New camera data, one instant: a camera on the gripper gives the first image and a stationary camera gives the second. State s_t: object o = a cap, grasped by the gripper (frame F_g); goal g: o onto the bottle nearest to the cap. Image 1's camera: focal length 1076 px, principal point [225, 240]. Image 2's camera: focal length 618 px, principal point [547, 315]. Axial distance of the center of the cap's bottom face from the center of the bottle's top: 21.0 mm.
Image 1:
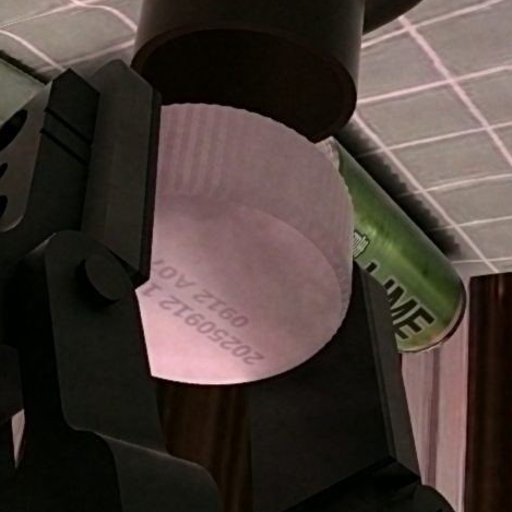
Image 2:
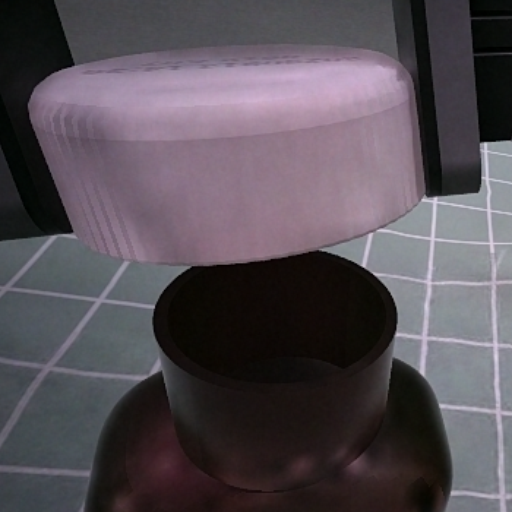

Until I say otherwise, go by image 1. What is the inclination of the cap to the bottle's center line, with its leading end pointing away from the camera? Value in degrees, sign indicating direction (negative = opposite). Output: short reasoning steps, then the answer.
If it were straight, the cap would be seen about 63° from end-on
It's seen about 46° from end-on
Its tail end leans 63 - 46 = 17° towards the camera, so its leading end points away from the camera
Final answer: +17

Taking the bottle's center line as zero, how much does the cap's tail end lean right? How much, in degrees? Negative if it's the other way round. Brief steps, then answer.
Leading end at [206, 214]
10 mm back along its center line: [199, 267]
If it were straight, that would be at [197, 278]
The difference has a component of 0.3 px right
At about 7.3 px/mm, that's 0.3 / 7.3 = 0.0 mm
Its tail end leans asin(0.0 / 10) = 0° that way
Final answer: 0

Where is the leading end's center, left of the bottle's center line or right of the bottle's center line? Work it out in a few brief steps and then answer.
Leading end at [206, 214], bottle at [242, 93]
Gap along the axis ≈ 21.0 mm
Pushed straight on, it lands at [224, 91]
Its miss has a component of 17.2 px left
Scale that way ≈ 6.65 px/mm
Offset = 17.2 / 6.65 = 2.6 mm
Final answer: Left
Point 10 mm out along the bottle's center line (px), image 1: [234, 150]
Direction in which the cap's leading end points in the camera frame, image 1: [0.09, -0.73, 0.68]
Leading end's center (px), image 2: [265, 198]
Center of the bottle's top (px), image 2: [283, 310]
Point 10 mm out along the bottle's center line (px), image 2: [282, 258]
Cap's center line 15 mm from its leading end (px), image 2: [236, 77]
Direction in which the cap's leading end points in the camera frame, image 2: [0.00, 0.86, 0.50]
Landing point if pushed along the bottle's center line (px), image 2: [270, 318]

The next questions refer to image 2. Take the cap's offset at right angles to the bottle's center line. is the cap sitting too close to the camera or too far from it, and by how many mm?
too close to the camera, 1.8 mm

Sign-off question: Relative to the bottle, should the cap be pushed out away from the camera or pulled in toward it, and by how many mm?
Out away from the camera, 1.8 mm
